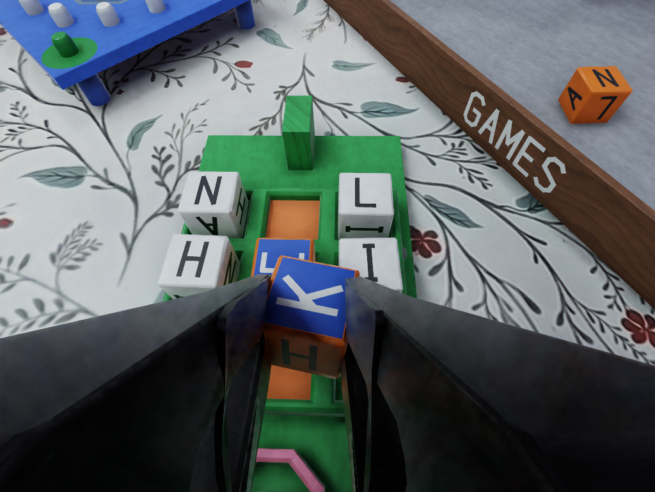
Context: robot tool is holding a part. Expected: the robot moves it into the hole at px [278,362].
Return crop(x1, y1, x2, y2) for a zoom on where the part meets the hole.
crop(200, 250, 430, 480)
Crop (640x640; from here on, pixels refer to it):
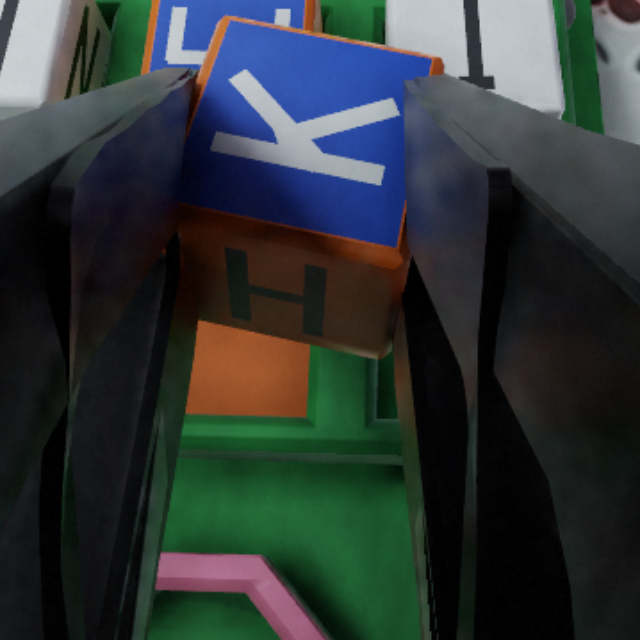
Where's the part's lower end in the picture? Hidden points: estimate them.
[303, 239]
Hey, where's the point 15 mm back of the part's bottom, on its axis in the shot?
[305, 157]
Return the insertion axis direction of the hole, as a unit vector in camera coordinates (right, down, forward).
[0.02, 0.51, 0.86]
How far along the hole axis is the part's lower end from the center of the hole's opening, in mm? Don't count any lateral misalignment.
26.4 mm
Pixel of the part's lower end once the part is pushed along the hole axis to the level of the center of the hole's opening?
[317, 305]
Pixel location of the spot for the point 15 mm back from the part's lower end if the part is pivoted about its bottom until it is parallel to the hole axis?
[291, 186]
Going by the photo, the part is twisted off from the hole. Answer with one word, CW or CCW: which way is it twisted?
CW
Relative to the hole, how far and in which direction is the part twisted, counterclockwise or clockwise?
It's twisted 10° clockwise.
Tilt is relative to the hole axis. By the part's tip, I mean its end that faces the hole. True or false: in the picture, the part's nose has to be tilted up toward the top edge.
True
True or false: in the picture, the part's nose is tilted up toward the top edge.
False
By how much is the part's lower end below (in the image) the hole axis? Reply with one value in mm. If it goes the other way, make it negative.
-0.8
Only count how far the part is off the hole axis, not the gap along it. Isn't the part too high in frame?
Yes
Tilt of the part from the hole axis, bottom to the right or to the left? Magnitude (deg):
4° left
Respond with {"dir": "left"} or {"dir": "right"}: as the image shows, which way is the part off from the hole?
{"dir": "right"}
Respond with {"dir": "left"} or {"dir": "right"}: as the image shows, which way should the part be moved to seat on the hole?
{"dir": "left"}
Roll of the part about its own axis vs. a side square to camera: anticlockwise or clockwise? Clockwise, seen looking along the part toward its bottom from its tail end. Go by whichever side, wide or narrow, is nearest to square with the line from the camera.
Clockwise
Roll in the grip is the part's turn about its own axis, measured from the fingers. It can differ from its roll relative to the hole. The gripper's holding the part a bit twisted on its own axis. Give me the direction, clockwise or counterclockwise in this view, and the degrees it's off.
Clockwise, 12°
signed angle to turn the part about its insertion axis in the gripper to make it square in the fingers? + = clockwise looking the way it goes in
-12°
